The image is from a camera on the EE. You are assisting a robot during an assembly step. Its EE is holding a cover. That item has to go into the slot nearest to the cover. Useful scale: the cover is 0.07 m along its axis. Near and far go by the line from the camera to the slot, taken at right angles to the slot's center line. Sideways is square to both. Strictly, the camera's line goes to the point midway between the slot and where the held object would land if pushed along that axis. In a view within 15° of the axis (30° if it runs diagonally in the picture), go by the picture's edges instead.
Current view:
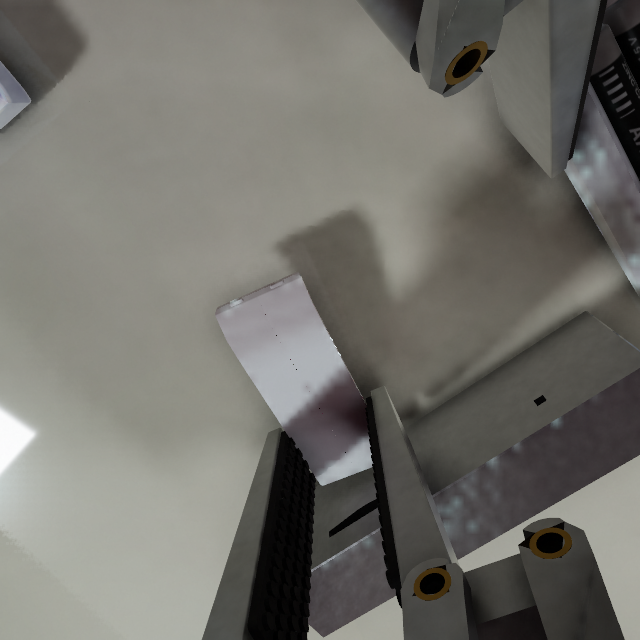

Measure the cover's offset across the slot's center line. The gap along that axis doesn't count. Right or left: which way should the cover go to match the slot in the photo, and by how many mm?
Left, 7.2 mm
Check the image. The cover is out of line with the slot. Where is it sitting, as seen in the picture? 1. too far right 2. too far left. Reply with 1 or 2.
1
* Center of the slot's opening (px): (363, 511)
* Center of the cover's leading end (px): (357, 470)
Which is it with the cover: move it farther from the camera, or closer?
Move it closer to the camera, 11.8 mm.
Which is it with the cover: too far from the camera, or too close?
Too far from the camera, 11.8 mm.
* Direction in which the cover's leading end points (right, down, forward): [0.41, 0.79, 0.46]
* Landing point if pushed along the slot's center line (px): (365, 478)
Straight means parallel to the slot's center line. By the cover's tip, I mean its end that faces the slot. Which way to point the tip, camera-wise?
Toward the camera.
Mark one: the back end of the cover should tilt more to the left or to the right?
left
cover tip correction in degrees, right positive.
9.3
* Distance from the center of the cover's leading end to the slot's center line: 13.8 mm
